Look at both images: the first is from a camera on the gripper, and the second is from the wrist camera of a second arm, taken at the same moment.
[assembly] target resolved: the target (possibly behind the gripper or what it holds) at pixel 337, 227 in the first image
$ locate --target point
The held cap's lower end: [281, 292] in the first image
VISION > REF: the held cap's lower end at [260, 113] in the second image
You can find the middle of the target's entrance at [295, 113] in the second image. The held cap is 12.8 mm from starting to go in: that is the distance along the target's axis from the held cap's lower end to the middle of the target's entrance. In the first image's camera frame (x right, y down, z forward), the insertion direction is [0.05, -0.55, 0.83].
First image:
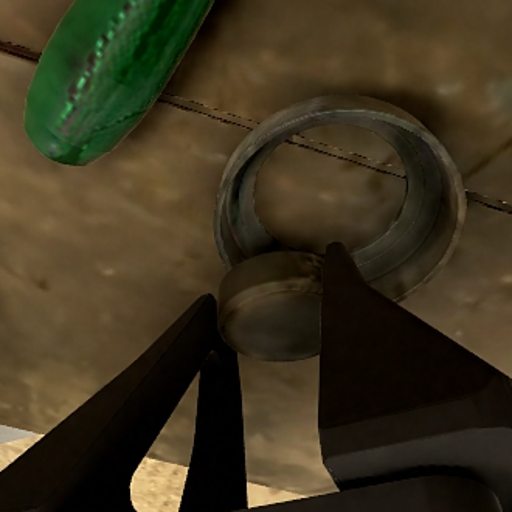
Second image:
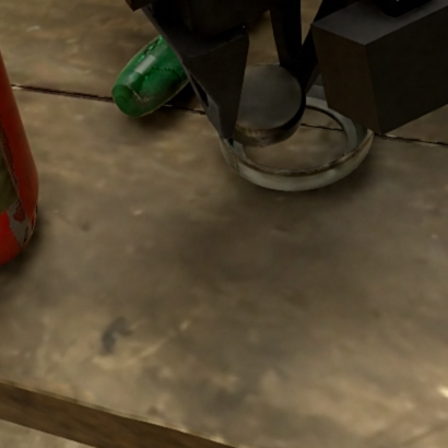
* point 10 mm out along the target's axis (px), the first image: [342, 250]
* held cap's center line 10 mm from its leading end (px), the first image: [285, 326]
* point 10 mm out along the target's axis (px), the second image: [296, 94]
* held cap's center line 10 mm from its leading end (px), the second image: [262, 98]
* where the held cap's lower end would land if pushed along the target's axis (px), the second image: [261, 136]
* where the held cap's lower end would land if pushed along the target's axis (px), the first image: [278, 261]

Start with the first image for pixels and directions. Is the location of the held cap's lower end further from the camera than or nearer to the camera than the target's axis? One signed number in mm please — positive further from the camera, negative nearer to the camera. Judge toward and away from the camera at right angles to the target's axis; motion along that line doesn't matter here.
8

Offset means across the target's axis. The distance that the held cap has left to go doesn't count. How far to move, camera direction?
8 mm toward the camera.

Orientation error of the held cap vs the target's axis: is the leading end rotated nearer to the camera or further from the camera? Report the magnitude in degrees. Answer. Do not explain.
13.2° nearer

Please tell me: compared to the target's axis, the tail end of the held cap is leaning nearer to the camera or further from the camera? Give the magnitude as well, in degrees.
13.2° further

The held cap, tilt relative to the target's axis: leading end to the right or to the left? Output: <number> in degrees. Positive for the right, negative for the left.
-0.7
